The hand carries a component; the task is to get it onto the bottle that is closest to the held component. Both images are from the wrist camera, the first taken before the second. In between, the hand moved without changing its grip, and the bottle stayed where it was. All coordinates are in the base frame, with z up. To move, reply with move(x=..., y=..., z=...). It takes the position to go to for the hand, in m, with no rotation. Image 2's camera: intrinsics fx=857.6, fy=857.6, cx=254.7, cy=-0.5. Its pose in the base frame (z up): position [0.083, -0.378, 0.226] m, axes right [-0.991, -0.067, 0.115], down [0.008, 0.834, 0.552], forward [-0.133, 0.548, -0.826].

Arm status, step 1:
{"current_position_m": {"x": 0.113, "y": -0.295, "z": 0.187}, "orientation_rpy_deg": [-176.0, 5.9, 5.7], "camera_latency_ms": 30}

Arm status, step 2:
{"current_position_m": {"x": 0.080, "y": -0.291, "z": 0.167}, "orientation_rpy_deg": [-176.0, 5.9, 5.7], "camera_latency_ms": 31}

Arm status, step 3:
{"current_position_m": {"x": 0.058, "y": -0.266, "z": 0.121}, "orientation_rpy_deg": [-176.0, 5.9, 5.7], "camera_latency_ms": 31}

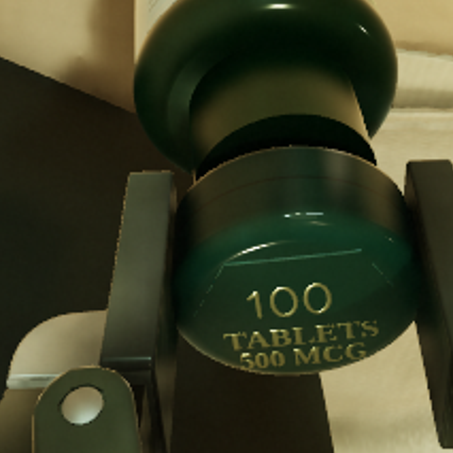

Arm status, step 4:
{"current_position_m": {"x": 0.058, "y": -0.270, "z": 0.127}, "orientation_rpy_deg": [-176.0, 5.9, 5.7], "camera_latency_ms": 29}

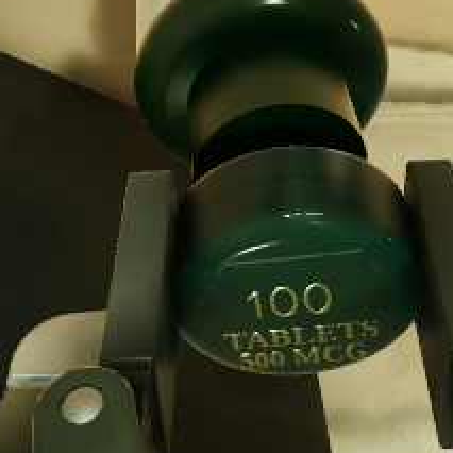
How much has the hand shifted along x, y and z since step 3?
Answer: {"x": 0.000, "y": -0.004, "z": 0.006}
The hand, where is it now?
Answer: {"x": 0.058, "y": -0.270, "z": 0.127}
